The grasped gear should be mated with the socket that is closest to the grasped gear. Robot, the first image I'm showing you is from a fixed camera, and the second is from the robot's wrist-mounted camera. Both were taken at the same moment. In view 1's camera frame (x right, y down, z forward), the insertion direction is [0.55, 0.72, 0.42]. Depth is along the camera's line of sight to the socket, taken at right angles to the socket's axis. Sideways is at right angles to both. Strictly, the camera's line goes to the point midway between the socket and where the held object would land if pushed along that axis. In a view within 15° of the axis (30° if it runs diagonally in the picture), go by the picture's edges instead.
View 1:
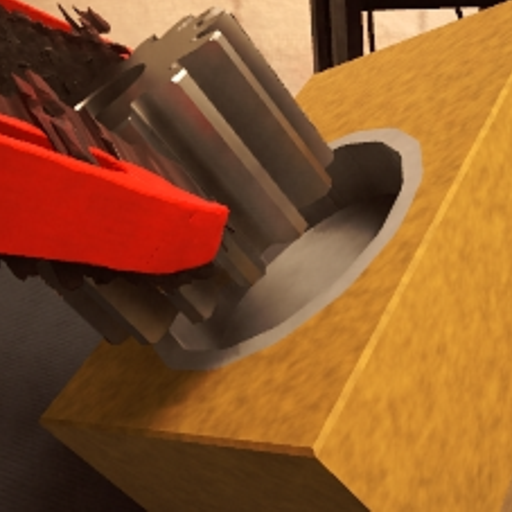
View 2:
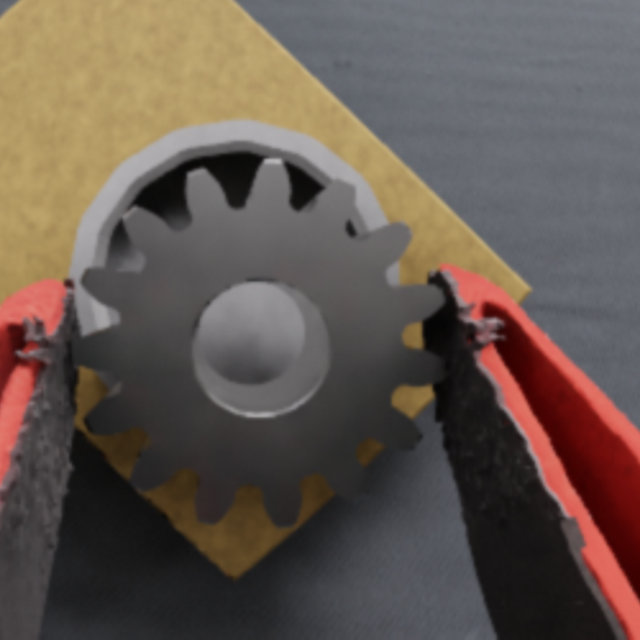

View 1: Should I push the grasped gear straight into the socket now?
No. Move the grasped gear 7.2 mm right and 0.9 mm to the far side. Then slide it straight in.

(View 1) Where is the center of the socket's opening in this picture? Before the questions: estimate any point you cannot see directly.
[282, 236]

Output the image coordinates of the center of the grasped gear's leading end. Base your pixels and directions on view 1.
[216, 234]

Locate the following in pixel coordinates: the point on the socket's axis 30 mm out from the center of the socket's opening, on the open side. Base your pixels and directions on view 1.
[152, 86]

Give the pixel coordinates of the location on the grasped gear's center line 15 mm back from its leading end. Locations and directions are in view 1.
[150, 159]

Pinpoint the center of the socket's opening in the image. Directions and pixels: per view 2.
[234, 284]

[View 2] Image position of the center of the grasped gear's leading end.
[251, 333]

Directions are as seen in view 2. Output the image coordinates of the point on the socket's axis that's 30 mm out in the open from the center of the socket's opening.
[234, 291]

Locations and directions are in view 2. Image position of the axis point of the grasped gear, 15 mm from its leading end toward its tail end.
[256, 341]

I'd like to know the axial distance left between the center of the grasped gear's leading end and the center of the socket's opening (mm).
7.7 mm

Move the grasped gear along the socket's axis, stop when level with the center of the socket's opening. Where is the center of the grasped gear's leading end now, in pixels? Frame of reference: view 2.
[250, 328]

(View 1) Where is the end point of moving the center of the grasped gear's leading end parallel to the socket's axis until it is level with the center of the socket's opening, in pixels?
[248, 269]

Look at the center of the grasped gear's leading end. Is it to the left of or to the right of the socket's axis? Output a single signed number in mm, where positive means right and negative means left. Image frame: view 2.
2.3

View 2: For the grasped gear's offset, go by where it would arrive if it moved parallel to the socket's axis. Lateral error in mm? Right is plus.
2.3 mm
